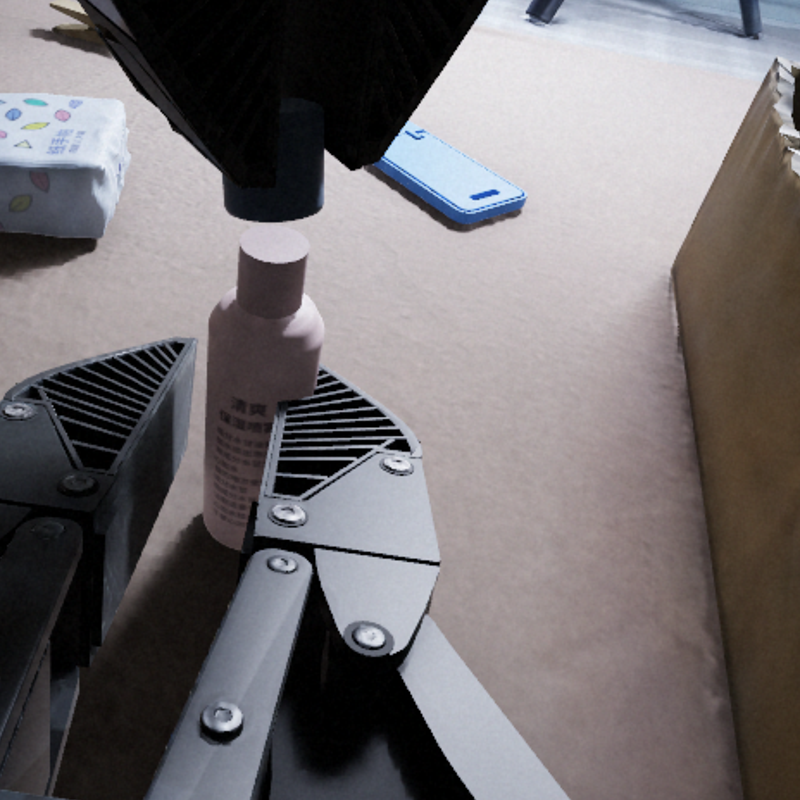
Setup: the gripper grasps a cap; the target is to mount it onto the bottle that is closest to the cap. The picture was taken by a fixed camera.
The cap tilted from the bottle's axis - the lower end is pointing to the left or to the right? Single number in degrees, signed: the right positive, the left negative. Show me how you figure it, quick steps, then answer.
Lower end at (274, 209)
10 mm back along its center line: (272, 141)
If it were straight, that would be at (280, 146)
The difference has a component of 8.4 px to the left
At about 6.93 px/mm, that's 8.4 / 6.93 = 1.2 mm
Its rear end leans asin(1.2 / 10) = 7° that way, so its lower end points to the right
Final answer: 7
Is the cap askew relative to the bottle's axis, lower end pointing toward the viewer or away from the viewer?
toward
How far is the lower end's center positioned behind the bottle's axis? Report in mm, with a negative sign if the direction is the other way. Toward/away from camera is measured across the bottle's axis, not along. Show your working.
Lower end at (274, 209), bottle at (274, 243)
Gap along the axis ≈ 8.3 mm
Pushed straight on, it lands at (270, 255)
Its miss has a component of 13.1 px toward the viewer
Scale that way ≈ 3.33 px/mm
Offset = 13.1 / 3.33 = 3.9 mm
Final answer: -3.9
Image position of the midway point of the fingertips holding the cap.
(270, 143)
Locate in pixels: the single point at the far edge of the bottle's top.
(276, 224)
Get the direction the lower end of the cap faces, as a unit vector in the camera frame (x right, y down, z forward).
[0.03, 0.86, 0.50]
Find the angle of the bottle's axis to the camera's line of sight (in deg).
59°
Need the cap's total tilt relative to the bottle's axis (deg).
14°
